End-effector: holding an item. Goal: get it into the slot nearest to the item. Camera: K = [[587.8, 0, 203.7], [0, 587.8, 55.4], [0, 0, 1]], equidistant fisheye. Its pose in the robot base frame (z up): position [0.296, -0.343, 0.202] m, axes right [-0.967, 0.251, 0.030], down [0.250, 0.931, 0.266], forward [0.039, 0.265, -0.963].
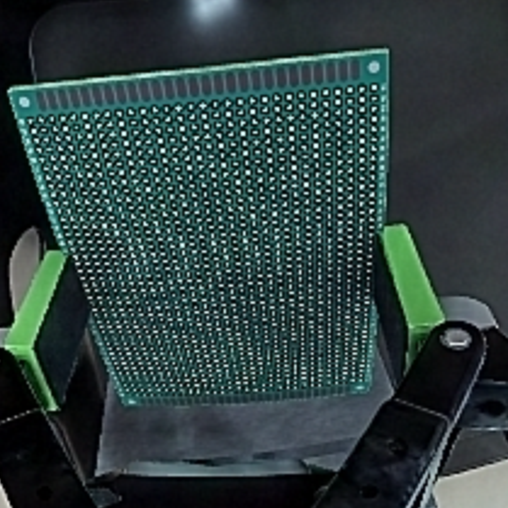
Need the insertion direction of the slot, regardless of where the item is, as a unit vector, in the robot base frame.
[0.12, 0.99, 0.00]
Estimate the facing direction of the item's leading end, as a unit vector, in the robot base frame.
[0.11, 0.98, -0.14]
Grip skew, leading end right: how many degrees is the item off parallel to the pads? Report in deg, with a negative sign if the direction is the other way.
0
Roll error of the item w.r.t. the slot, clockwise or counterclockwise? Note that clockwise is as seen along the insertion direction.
clockwise
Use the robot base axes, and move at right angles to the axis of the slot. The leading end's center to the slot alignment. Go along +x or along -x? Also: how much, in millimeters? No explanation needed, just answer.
0.2 mm +x
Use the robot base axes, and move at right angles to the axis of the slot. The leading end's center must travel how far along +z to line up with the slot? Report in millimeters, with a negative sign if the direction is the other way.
-0.2
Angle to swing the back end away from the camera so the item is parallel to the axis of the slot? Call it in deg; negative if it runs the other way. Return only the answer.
8
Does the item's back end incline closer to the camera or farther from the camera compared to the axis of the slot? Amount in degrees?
8° closer
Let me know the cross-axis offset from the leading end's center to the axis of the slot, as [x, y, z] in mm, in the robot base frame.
[0.2, 0.0, -0.2]
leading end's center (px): (245, 402)
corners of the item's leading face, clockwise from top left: (125, 402), (368, 387), (368, 391), (124, 406)
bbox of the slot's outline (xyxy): [137, 434, 370, 475]
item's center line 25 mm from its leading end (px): (238, 359)
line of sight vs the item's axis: 32°
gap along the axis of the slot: 35.3 mm
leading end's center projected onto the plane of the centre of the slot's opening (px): (254, 460)
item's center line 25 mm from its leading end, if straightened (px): (237, 350)
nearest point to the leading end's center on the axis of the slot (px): (244, 401)
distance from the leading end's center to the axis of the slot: 0.3 mm
